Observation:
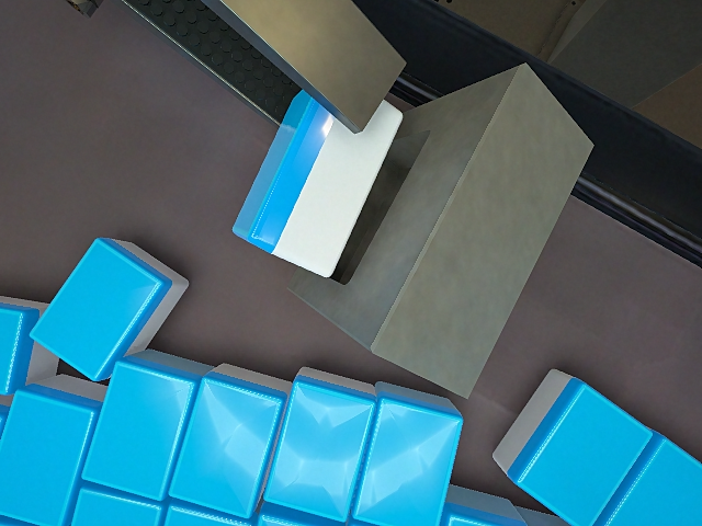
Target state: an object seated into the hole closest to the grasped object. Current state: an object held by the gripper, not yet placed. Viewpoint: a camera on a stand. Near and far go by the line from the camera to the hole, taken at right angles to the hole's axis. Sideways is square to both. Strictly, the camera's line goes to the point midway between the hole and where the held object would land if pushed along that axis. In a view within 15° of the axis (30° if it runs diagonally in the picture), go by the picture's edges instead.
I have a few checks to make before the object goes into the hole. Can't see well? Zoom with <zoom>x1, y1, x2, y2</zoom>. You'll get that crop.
<zoom>110, 50, 460, 400</zoom>
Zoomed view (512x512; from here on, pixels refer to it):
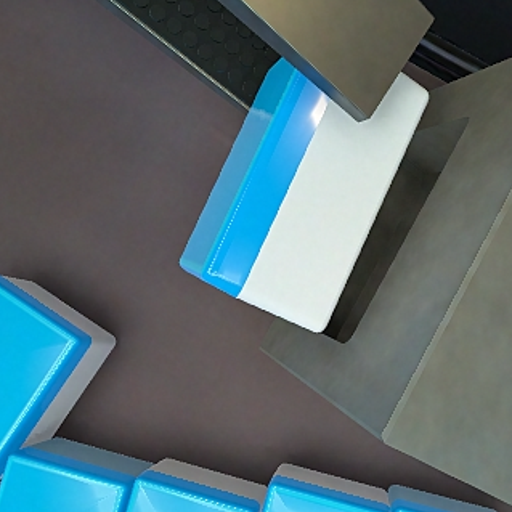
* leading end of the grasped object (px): (342, 214)
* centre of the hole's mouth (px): (368, 227)
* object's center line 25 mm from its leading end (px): (239, 156)
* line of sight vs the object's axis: 71°
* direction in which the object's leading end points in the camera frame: [0.82, 0.39, 0.42]
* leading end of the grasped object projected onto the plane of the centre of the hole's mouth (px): (368, 232)
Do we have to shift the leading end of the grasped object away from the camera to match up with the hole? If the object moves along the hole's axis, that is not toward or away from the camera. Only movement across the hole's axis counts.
yes
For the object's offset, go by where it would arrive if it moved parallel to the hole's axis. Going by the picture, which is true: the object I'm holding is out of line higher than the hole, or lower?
lower
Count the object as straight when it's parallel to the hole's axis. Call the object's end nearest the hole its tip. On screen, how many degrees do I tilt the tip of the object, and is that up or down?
5°, down
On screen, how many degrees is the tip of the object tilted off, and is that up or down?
5°, up
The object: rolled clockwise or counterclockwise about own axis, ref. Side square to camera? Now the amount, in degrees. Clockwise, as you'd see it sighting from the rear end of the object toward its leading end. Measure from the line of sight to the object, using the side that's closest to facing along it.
counterclockwise, 12°
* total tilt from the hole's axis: 5°
